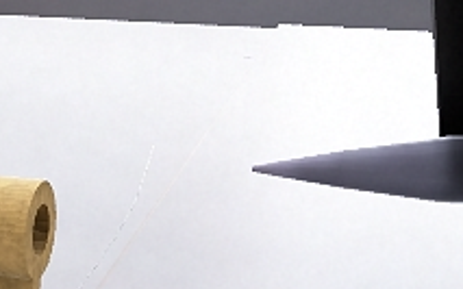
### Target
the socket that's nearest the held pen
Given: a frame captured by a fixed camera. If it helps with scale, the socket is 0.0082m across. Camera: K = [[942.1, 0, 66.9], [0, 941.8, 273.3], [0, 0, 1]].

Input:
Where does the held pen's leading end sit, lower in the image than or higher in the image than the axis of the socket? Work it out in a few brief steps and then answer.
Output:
Leading end at (251, 168), socket at (41, 230)
Gap along the axis ≈ 31.1 mm
Pushed straight in, it lands at (40, 150)
Its miss has a component of 79.2 px up in the image
Scale that way ≈ 6.62 px/mm
Offset = 79.2 / 6.62 = 12.0 mm
Answer: Higher

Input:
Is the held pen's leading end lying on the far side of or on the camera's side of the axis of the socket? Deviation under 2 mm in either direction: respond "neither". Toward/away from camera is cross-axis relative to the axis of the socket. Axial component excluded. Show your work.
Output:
Leading end at (251, 168), socket at (41, 230)
Gap along the axis ≈ 31.1 mm
Pushed straight in, it lands at (40, 150)
Its miss has a component of 8.4 px towards the camera
Scale that way ≈ 2.01 px/mm
Offset = 8.4 / 2.01 = 4.2 mm
Answer: Camera's side
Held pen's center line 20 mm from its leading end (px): (402, 169)
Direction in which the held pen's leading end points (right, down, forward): [-0.97, -0.03, 0.25]
